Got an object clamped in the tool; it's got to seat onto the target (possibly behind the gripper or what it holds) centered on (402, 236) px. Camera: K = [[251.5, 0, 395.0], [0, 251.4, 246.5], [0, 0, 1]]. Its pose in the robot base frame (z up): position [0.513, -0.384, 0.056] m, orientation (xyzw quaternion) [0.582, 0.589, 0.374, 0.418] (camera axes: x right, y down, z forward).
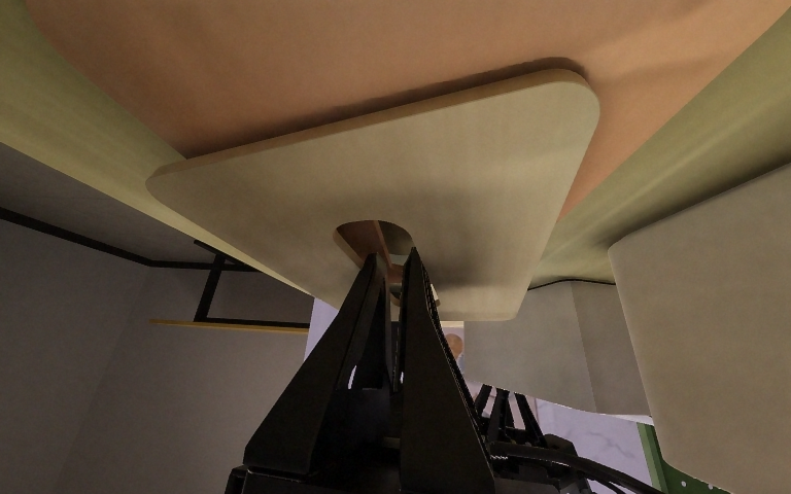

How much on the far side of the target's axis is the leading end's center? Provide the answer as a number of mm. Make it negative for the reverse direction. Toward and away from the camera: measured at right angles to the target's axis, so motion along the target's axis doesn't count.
+12
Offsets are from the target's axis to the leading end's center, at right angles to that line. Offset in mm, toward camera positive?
-12 mm
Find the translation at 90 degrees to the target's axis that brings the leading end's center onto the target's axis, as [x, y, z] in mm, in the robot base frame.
[-12.2, 0.4, 0.0]
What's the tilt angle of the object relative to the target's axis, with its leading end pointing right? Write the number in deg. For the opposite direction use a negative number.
+0.5
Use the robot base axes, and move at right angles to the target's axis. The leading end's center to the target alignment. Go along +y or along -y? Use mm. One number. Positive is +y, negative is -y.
0
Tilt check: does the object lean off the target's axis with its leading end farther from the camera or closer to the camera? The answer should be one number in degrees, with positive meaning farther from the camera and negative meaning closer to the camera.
+7.9
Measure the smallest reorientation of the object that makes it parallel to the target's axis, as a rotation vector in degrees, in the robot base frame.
[0, 8, 0]
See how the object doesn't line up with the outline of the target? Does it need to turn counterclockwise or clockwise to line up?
clockwise
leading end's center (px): [400, 271]
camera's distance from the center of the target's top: 11.3 cm
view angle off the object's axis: 65.9°
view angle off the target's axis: 65.8°
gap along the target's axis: 13 mm
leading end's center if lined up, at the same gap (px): [401, 263]
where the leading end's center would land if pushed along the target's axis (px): [401, 246]
